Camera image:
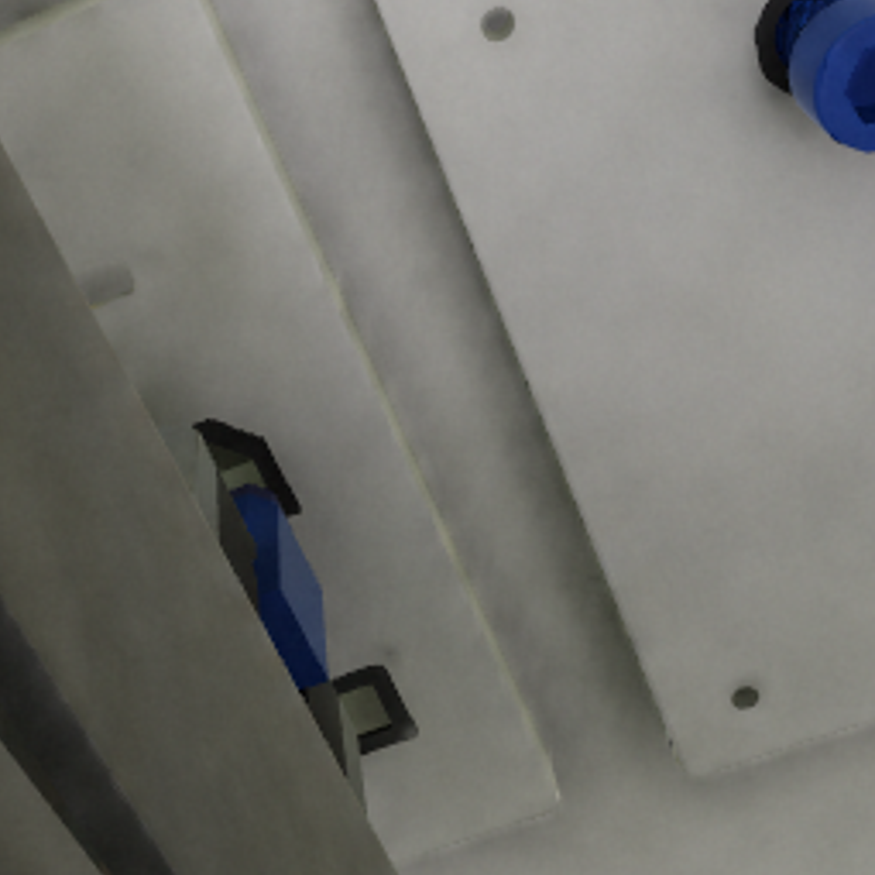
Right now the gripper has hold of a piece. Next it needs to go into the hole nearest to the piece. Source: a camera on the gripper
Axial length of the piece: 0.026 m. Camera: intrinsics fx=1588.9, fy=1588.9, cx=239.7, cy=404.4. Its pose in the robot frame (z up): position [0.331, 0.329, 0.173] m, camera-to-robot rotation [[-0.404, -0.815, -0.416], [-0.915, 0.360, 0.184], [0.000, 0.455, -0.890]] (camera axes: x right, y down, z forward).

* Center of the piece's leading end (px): x=212, y=530
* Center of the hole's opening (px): x=182, y=495
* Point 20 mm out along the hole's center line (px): x=175, y=593
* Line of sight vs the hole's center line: 30°
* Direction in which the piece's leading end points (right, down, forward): [0.01, -0.46, 0.89]
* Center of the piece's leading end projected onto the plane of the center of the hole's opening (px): x=212, y=510
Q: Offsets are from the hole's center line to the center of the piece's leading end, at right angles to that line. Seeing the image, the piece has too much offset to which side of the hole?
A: The right
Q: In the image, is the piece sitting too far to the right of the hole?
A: Yes
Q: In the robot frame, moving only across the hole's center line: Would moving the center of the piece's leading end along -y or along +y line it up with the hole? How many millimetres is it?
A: 2.4 mm +y
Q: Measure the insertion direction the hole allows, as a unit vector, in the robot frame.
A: [0.00, 0.00, -1.00]
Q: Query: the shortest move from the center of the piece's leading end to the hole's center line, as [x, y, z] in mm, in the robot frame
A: [3.2, 2.4, 0.0]
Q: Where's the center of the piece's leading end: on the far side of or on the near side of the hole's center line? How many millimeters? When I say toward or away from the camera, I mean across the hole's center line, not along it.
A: 1.8 mm to the far side
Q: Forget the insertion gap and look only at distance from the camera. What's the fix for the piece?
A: Move it toward the camera.
